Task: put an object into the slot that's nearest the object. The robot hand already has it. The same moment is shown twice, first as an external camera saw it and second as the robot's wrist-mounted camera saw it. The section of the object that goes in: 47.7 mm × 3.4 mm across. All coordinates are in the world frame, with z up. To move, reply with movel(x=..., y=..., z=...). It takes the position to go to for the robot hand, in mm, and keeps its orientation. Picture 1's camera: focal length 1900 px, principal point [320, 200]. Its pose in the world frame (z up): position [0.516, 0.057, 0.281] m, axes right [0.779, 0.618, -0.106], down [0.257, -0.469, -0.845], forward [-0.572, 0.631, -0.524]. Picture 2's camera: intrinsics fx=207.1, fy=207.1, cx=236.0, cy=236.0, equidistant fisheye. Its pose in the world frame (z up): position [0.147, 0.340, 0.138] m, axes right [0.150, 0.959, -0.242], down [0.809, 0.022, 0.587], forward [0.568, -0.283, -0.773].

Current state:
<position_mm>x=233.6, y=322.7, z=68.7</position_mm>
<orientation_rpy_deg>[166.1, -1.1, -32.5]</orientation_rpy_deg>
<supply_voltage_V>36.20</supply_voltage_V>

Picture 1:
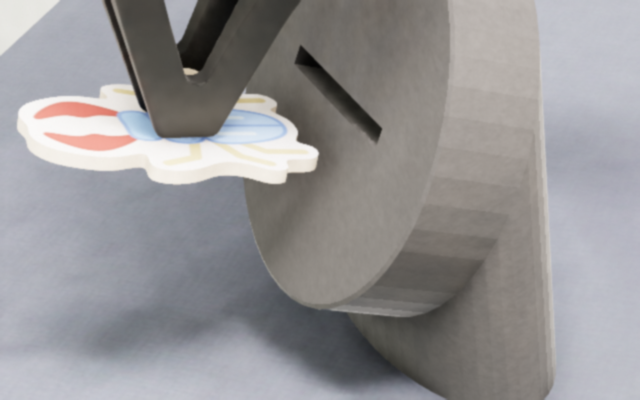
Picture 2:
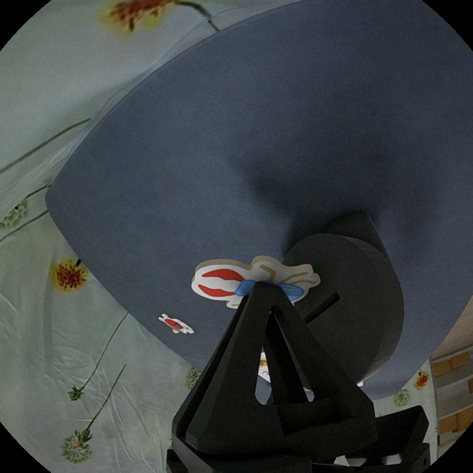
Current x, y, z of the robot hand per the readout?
x=233.6, y=322.7, z=68.7
